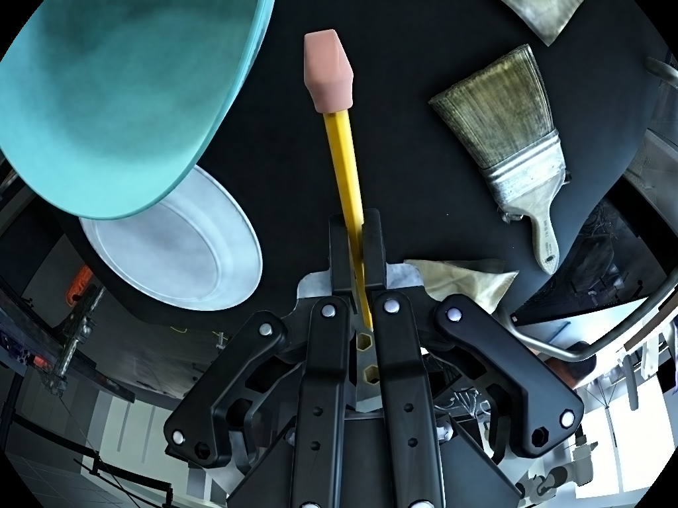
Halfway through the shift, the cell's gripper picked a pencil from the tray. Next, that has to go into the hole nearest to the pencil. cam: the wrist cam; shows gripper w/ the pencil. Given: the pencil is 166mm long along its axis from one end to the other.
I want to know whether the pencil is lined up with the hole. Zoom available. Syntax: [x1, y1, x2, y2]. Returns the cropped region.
[320, 300, 420, 400]
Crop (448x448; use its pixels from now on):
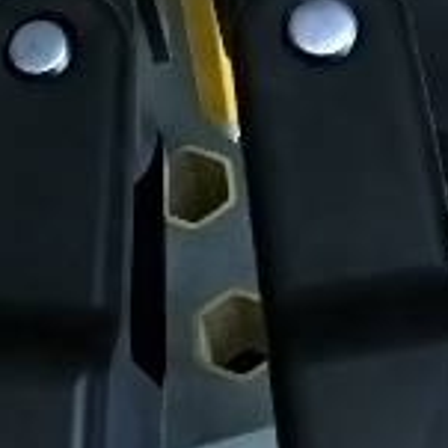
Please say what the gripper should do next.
Swing the pencil's rear end 2.7° away from the viewer, pivoting on its leading end. Shift the pencil 7.6 mm to the left. Then push it straight in.
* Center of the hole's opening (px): (191, 186)
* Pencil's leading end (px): (232, 141)
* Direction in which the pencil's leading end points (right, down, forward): [0.16, 0.66, 0.73]
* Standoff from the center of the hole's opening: 8.9 mm
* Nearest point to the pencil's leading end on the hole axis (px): (184, 161)
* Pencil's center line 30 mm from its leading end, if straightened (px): (212, 35)
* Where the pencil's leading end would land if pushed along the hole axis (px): (236, 166)
